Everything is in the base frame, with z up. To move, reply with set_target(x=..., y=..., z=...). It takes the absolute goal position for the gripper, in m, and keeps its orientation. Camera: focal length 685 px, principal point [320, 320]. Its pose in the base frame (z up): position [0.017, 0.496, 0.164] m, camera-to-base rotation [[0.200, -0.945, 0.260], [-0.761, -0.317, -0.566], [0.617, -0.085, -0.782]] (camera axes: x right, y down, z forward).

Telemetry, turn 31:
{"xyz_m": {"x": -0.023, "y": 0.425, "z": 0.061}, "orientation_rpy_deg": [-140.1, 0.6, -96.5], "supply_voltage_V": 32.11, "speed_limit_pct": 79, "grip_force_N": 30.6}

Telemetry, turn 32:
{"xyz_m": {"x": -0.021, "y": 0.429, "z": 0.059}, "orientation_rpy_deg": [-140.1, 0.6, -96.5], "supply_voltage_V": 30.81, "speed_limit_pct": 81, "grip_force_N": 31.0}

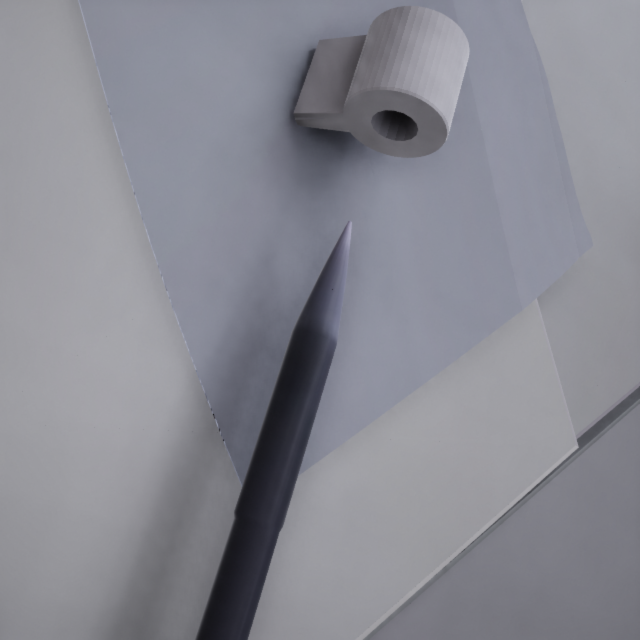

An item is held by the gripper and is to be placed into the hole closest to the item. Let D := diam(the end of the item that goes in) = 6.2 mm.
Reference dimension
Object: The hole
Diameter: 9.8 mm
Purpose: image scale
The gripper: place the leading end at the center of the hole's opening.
set_target(x=0.001, y=0.426, z=0.064)
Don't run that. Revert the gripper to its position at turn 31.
set_target(x=-0.023, y=0.425, z=0.061)
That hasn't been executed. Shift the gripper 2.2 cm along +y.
set_target(x=-0.021, y=0.451, z=0.059)
